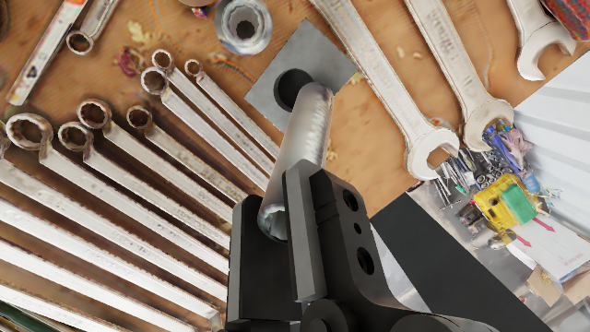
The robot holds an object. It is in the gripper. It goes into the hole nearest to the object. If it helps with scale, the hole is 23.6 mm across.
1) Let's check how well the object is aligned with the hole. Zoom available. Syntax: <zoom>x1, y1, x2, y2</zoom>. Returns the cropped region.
<zoom>240, 70, 380, 210</zoom>
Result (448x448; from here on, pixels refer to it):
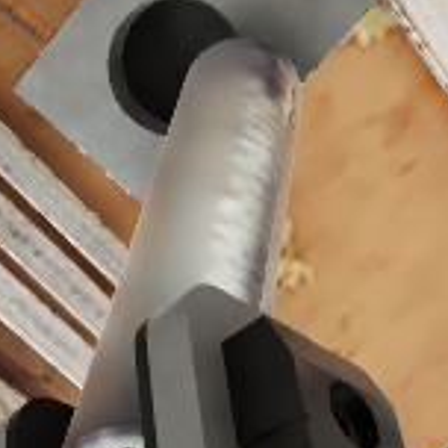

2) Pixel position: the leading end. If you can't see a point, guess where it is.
(242, 95)

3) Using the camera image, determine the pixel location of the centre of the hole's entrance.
(175, 67)

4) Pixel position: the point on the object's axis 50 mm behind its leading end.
(202, 268)

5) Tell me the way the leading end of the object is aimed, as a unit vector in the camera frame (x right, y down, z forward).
[0.16, -0.61, 0.78]

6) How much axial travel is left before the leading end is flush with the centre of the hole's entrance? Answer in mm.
Hard to tell when looking along the axis: roughly 0 to 6 mm. A side view would settle it.

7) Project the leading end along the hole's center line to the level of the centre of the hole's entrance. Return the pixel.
(244, 92)

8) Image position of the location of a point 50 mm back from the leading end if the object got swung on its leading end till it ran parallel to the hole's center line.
(205, 147)

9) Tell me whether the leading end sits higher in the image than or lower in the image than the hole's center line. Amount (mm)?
Lower, 3.9 mm

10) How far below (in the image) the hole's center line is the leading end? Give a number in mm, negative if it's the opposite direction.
3.9

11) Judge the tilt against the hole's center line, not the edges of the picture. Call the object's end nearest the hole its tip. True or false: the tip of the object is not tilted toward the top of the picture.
False

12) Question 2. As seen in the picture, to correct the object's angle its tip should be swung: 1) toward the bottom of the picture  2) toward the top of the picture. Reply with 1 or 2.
1
